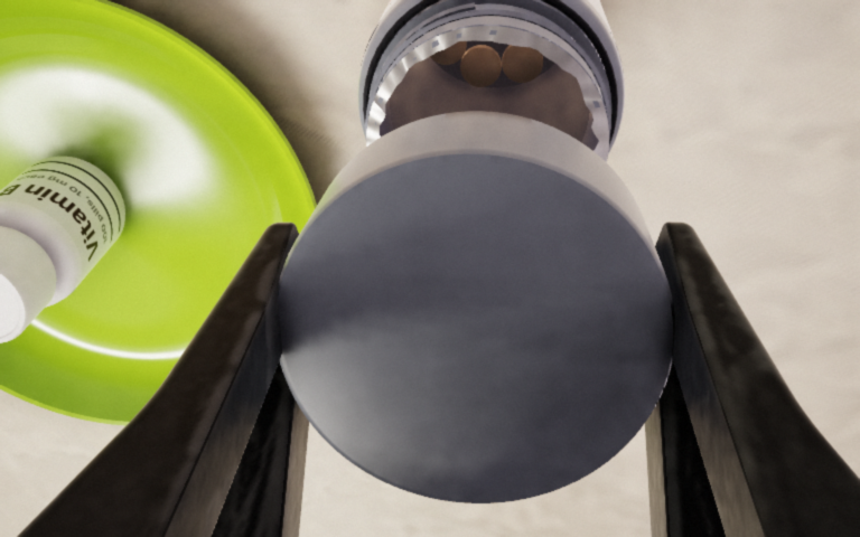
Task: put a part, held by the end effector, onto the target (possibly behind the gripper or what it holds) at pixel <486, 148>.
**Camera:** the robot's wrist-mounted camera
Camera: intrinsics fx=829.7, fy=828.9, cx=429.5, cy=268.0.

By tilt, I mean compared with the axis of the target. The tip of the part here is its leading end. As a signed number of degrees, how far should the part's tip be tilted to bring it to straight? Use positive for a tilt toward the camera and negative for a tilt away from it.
+6.7°
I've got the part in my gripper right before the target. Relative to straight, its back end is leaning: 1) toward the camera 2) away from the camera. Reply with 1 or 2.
1
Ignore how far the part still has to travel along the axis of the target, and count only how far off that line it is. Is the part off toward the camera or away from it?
away
